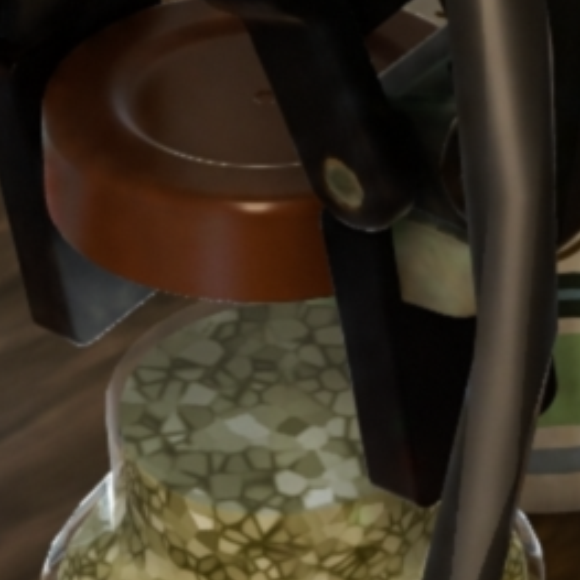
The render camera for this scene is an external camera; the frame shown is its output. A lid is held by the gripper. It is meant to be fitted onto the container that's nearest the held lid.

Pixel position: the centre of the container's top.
(280, 396)
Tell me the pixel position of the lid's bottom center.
(268, 189)
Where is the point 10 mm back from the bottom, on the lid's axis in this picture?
(265, 103)
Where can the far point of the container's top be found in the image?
(272, 282)
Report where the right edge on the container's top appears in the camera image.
(457, 383)
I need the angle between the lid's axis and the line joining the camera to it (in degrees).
59°
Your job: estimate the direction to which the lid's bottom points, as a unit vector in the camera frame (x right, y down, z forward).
[0.06, 0.83, 0.56]
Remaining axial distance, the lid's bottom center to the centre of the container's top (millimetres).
29.1 mm
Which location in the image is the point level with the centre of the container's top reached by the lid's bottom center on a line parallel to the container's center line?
(283, 403)
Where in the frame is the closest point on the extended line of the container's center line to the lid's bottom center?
(264, 182)
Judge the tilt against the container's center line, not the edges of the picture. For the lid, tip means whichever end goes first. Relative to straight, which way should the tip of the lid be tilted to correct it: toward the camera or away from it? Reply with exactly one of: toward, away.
away
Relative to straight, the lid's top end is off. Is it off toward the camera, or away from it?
away
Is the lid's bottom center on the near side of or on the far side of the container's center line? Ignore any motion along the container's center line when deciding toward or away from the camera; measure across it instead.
near side
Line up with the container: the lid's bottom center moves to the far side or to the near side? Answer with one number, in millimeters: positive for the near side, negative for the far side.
-1.2
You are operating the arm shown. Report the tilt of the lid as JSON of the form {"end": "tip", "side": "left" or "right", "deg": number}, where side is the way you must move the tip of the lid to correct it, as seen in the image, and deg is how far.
{"end": "tip", "side": "right", "deg": 2}
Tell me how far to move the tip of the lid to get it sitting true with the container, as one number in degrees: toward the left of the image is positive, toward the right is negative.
-2°
